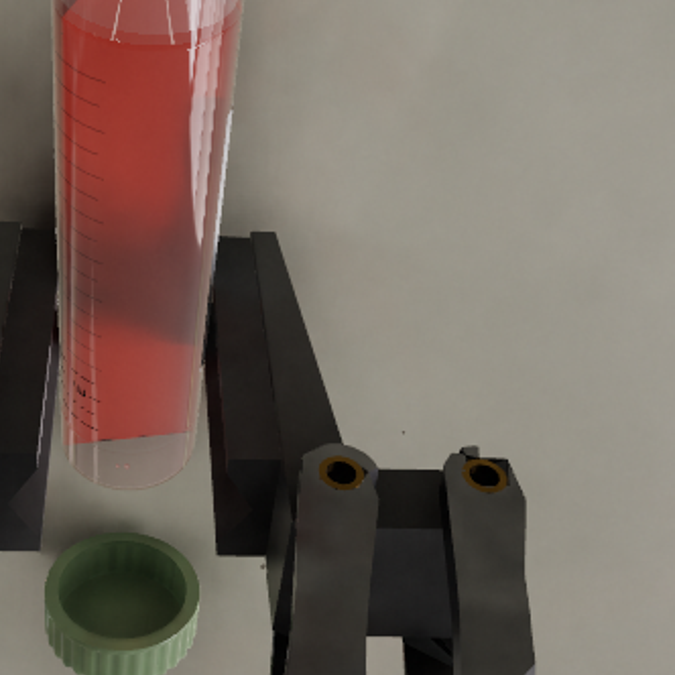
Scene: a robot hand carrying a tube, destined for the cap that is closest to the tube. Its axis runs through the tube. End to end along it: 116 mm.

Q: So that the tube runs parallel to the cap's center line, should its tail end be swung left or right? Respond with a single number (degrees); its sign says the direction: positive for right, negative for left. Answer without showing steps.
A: 0
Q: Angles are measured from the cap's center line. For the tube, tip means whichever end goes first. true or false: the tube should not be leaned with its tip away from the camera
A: true
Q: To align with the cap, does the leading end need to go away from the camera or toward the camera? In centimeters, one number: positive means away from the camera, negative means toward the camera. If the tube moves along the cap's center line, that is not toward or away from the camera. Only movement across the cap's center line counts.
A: -0.4
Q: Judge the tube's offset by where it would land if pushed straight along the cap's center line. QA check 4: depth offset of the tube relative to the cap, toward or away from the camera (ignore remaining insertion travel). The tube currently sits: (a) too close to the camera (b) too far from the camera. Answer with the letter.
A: b
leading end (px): (128, 435)
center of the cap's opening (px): (122, 587)
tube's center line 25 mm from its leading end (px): (132, 352)
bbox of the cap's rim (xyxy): [58, 541, 185, 638]
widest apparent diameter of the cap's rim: 128 px
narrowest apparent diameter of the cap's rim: 96 px
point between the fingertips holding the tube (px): (135, 283)
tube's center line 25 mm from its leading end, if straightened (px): (133, 333)
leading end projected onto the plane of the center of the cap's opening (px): (122, 573)
